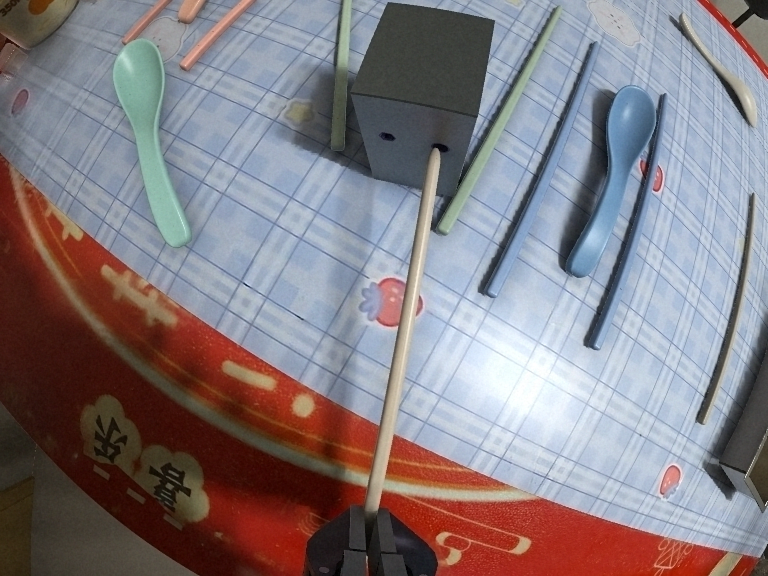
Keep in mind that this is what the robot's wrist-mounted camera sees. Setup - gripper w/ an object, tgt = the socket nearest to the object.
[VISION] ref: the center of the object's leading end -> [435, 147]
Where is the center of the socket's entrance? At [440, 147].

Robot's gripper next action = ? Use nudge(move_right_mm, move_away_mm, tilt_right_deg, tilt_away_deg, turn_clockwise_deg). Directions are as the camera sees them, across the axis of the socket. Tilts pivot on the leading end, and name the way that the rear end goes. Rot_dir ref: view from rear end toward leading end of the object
nudge(1.7, -0.3, -5, -7, 0)
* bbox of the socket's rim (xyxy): [432, 143, 448, 152]
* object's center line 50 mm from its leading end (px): [415, 271]
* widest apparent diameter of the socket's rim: 16 px
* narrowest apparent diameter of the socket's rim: 7 px
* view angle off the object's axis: 69°
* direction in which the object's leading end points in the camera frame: [0.17, -0.98, -0.04]
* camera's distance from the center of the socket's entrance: 14.8 cm
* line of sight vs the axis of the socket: 62°
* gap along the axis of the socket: 0 mm
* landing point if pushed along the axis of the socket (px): [436, 147]
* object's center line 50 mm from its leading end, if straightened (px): [405, 267]
